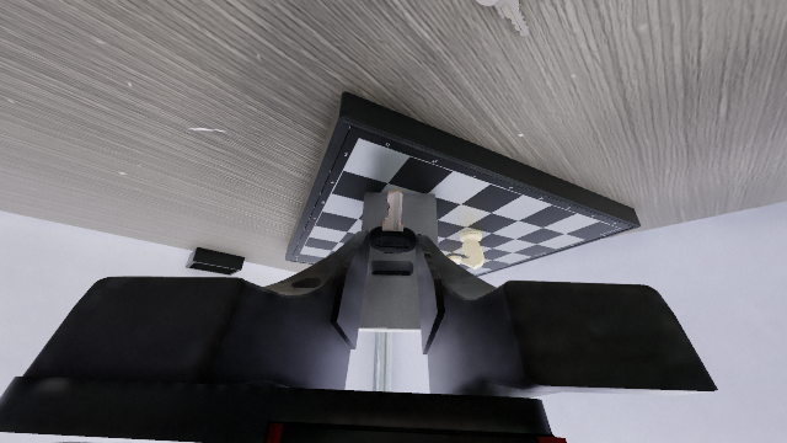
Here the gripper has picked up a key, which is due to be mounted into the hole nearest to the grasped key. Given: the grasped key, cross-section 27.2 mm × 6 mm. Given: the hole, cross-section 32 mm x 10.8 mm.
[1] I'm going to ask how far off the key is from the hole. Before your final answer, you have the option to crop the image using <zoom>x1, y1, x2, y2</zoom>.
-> <zoom>320, 160, 450, 290</zoom>
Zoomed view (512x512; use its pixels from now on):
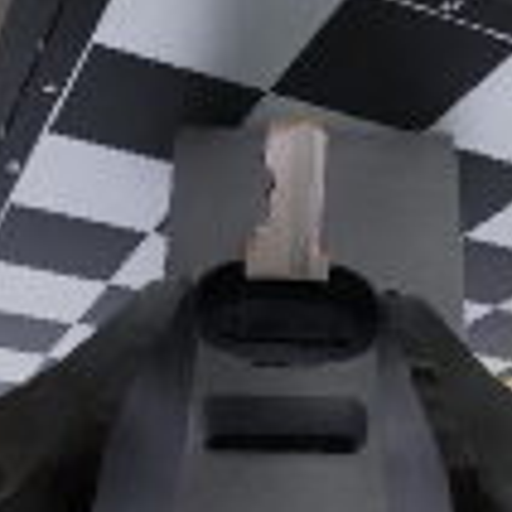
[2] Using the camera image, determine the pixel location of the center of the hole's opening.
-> (280, 423)
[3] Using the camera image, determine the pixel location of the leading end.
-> (285, 351)
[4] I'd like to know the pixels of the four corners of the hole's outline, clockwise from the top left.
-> (194, 392), (368, 396), (369, 454), (191, 450)
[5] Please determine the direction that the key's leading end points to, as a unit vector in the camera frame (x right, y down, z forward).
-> [-0.01, 0.46, 0.89]
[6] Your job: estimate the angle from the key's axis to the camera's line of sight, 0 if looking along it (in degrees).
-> 21 degrees
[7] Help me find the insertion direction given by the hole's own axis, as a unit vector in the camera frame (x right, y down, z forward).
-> [-0.01, 0.43, 0.90]
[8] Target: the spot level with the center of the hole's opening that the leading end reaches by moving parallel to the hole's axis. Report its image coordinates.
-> (284, 413)
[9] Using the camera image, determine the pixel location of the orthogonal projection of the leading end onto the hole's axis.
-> (281, 363)
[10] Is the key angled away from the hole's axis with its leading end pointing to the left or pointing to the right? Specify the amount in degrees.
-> 0 degrees
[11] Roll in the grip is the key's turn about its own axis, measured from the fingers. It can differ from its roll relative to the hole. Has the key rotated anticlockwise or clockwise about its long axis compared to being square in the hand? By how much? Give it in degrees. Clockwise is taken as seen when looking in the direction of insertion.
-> Clockwise, 2 degrees
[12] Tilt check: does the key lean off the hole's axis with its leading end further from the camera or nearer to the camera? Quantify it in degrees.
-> Nearer, 1 degree
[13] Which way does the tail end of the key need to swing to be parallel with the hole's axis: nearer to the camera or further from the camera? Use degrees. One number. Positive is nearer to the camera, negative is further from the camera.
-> 1
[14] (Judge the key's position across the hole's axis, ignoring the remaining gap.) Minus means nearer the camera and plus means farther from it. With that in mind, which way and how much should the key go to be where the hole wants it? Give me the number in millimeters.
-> -2 mm
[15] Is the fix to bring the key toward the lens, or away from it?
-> Toward the lens, 2 mm.
